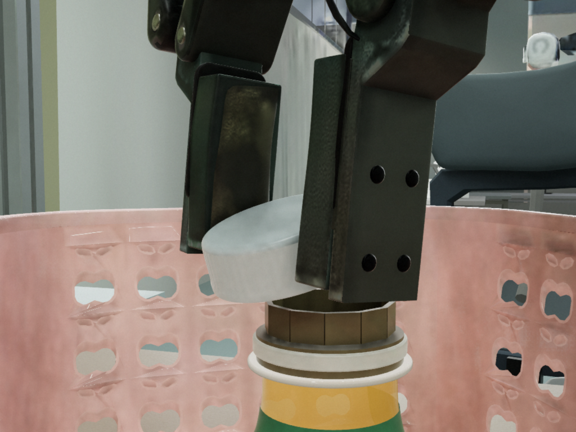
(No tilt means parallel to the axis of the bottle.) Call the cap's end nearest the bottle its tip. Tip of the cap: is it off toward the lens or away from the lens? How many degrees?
Away from the lens, 12°
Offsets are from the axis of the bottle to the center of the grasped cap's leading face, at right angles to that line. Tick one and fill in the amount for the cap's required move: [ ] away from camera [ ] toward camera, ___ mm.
Away from camera, 7.5 mm
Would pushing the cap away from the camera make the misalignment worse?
No
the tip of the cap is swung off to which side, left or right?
right
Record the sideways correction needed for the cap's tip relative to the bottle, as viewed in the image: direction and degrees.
Left, 15°
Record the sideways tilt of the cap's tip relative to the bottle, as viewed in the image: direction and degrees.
Right, 15°
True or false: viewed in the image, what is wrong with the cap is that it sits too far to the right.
False
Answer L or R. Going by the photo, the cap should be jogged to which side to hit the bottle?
R
